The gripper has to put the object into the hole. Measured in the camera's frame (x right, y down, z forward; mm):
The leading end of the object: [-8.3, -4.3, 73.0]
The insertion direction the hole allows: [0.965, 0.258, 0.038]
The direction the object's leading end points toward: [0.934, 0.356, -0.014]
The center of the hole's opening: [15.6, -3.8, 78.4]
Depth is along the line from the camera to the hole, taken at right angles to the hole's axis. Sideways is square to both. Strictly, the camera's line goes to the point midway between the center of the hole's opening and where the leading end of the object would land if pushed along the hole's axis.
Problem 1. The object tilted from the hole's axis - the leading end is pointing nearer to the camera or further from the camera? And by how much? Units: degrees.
Nearer, 3 degrees
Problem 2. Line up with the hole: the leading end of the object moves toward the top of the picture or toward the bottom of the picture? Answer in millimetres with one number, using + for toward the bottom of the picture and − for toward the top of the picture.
-5
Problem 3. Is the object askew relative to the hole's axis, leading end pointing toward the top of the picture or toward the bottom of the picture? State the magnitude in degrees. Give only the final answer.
Down, 6 degrees
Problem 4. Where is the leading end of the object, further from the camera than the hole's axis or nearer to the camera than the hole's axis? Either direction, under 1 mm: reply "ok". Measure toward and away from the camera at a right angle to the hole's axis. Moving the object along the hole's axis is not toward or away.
Nearer
